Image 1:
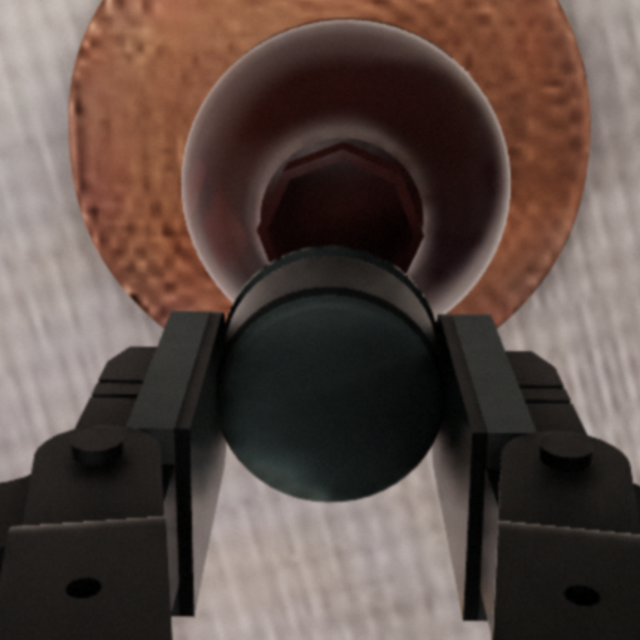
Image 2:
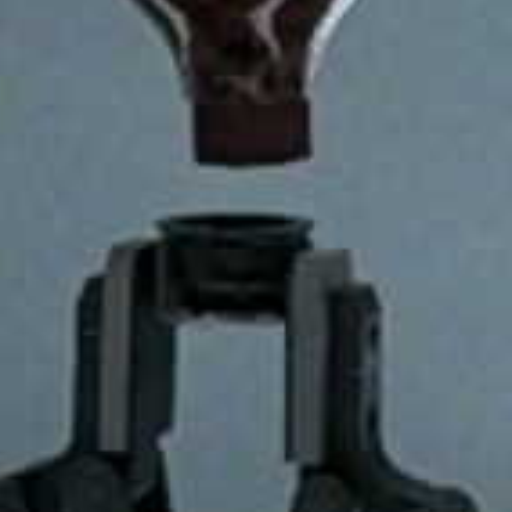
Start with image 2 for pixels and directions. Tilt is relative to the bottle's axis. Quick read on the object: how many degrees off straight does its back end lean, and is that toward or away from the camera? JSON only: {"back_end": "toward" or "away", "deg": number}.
{"back_end": "toward", "deg": 6}

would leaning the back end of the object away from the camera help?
yes

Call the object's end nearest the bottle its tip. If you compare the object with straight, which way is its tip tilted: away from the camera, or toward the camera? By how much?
Away from the camera, 6 degrees

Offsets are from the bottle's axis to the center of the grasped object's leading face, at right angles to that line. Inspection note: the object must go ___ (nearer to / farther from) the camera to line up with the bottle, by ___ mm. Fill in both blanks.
Farther from, 14.2 mm

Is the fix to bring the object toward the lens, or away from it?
Away from the lens, 14.2 mm.

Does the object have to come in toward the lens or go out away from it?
out

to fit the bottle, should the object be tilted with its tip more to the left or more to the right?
left

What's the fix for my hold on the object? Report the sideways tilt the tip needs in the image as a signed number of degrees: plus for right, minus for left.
-3°

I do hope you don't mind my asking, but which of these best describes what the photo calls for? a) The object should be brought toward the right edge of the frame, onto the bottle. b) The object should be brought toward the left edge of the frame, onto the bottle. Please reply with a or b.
a
